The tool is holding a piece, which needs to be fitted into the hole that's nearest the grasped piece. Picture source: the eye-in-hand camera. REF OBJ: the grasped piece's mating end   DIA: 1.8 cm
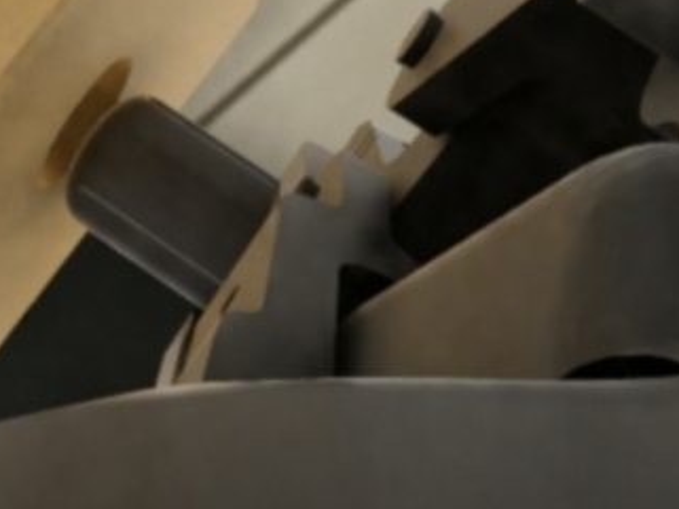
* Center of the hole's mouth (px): [85, 123]
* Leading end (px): [94, 144]
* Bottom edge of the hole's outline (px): [40, 188]
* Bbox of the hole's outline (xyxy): [37, 57, 132, 187]
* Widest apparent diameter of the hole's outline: 159 px
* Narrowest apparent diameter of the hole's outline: 34 px
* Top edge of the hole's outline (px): [131, 56]
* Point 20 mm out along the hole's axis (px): [223, 218]
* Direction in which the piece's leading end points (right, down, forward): [-0.82, -0.57, 0.11]
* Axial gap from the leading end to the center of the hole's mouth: 1.3 mm
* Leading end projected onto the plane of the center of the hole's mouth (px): [85, 138]
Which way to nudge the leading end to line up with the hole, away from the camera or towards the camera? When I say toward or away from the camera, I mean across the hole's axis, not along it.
Towards
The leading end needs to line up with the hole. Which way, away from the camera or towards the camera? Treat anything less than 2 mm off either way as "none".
Towards
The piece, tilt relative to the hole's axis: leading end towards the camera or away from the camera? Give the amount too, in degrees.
Away, 1 degree
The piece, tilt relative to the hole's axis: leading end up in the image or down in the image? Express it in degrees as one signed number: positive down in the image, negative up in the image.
0
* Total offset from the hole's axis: 5.1 mm
